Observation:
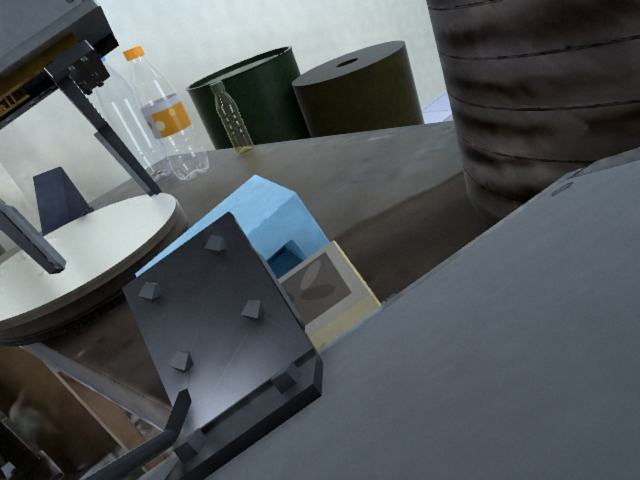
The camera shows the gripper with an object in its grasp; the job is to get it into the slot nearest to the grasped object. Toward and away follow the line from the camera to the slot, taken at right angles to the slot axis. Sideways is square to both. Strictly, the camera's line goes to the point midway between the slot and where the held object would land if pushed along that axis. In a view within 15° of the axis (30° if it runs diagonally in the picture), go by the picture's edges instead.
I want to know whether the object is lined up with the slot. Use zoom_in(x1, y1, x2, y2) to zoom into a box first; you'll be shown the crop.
zoom_in(130, 110, 400, 380)
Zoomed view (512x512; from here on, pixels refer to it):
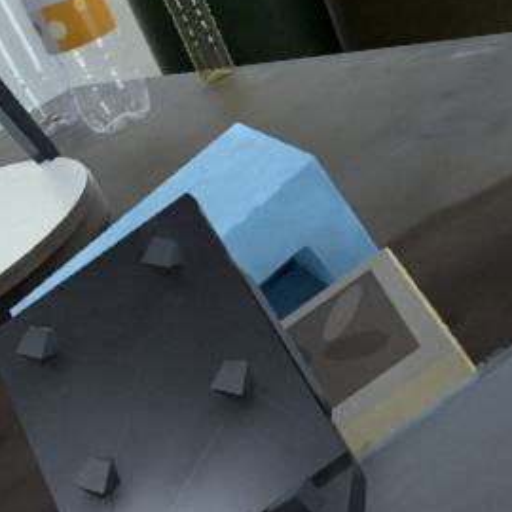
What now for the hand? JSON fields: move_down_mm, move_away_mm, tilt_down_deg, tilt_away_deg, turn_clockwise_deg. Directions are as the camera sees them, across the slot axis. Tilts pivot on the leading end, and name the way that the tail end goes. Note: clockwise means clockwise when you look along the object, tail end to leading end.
{"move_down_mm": 14.2, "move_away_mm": -2.5, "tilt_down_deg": -14, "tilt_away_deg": 4, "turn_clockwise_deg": 1}
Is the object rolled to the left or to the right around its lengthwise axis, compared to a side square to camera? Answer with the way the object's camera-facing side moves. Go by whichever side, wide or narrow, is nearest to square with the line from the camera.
left
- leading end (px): (318,333)
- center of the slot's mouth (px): (250,342)
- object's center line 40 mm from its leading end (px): (357,419)
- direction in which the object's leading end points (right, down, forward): [-0.26, -0.40, 0.88]
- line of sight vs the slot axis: 31 degrees
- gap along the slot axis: 18.9 mm
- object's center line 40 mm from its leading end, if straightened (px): (393,396)
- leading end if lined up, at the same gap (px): (276,368)
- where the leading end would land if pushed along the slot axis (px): (290,310)
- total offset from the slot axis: 14.4 mm
